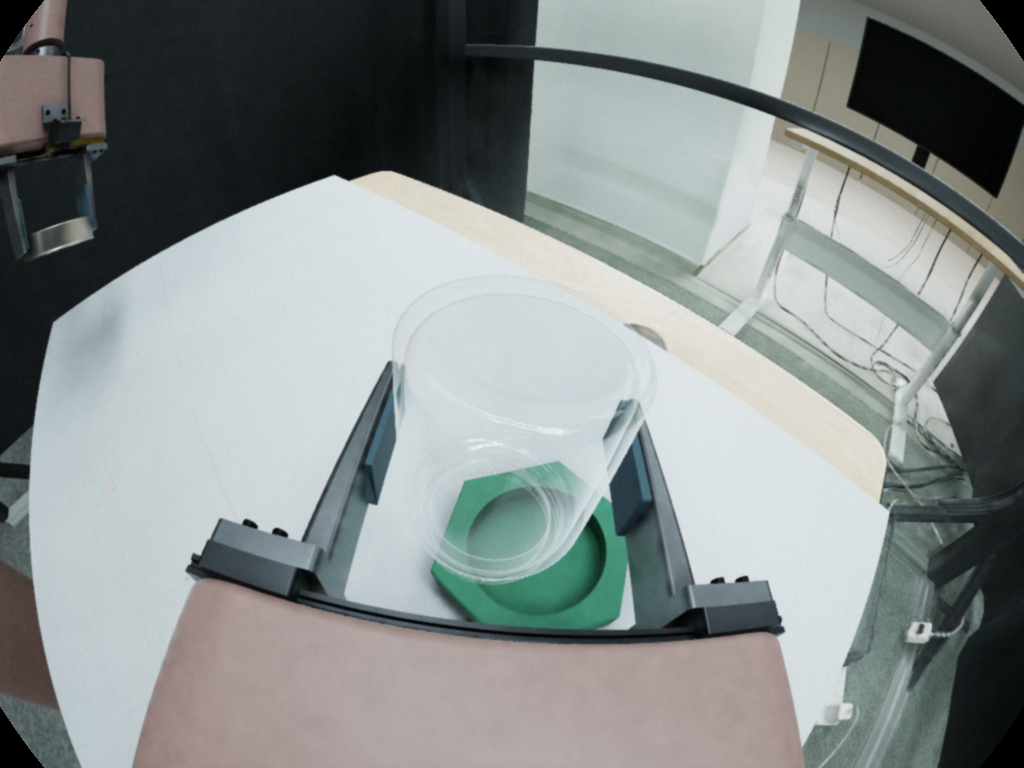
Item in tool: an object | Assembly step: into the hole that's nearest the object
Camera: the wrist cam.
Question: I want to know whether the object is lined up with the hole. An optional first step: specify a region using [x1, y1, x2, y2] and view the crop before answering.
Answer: [280, 190, 800, 710]
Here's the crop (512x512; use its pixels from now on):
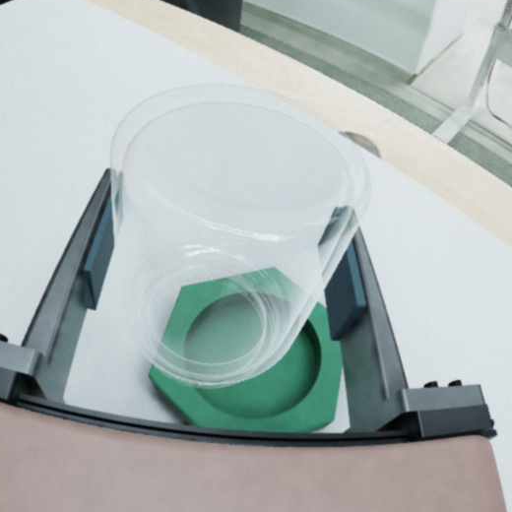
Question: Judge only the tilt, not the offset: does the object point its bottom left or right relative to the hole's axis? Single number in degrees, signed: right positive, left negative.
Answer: -6.3
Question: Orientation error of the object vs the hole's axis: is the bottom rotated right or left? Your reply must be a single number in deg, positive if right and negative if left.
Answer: -6.3
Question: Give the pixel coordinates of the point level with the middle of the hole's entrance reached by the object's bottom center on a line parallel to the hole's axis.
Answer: (205, 334)
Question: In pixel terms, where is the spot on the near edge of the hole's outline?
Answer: (247, 418)
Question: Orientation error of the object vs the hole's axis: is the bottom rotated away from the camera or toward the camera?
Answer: toward
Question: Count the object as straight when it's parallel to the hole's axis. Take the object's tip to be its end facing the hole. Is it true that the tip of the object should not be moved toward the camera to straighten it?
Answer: Yes
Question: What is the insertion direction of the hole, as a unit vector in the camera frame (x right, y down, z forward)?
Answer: [-0.04, 0.68, 0.73]
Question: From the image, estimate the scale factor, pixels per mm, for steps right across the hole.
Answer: 2.2
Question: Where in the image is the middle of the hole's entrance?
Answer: (253, 351)
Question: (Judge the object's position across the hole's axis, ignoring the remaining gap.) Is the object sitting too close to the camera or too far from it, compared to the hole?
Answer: Too far
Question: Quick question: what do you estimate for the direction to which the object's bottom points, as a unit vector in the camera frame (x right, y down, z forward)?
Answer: [-0.16, 0.75, 0.64]
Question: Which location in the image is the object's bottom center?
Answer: (204, 328)
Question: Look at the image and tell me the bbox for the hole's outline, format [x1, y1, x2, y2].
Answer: [183, 291, 320, 418]
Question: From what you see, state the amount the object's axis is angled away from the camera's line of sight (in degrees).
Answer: 30.5 degrees
